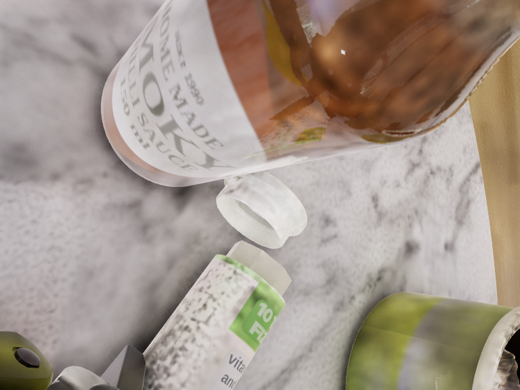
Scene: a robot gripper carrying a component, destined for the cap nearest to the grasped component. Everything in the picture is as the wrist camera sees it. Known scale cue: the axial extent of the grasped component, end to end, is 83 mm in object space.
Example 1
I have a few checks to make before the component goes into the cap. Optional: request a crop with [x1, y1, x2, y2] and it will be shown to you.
[160, 120, 430, 390]
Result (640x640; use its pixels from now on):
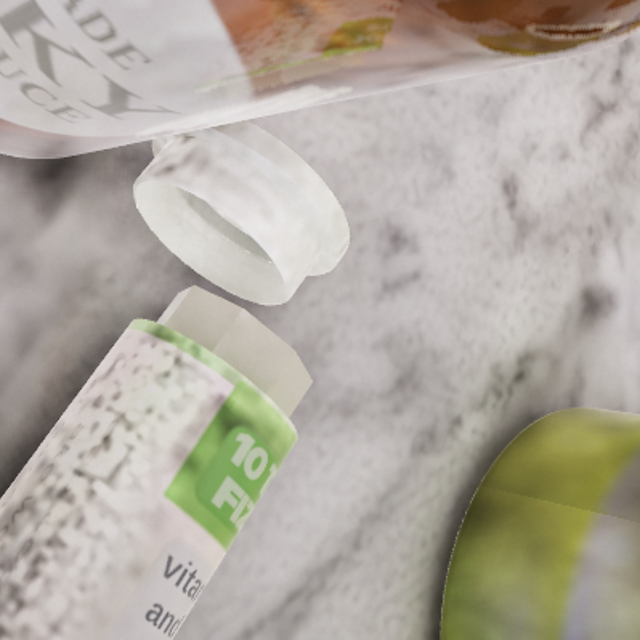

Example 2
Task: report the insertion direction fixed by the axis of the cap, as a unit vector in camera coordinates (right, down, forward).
[0.57, -0.72, 0.41]

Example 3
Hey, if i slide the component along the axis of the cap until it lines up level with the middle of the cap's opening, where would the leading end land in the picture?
[269, 301]

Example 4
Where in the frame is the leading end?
[244, 335]

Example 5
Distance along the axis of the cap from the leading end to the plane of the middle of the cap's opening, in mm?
6.6 mm

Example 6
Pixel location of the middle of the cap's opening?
[209, 244]

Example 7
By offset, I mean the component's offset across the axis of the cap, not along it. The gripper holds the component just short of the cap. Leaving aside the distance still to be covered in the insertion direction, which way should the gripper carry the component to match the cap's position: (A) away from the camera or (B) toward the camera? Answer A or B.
B

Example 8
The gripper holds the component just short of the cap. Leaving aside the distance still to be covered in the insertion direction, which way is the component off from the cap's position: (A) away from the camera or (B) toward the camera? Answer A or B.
A

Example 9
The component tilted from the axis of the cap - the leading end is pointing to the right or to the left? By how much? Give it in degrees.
0.9° left

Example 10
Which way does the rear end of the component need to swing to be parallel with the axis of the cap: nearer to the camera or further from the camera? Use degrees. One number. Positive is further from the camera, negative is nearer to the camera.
-1.3

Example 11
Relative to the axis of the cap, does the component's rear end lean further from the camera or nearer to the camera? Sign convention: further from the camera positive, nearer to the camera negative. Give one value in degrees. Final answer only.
1.3

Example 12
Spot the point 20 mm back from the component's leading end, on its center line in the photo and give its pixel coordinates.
[165, 450]
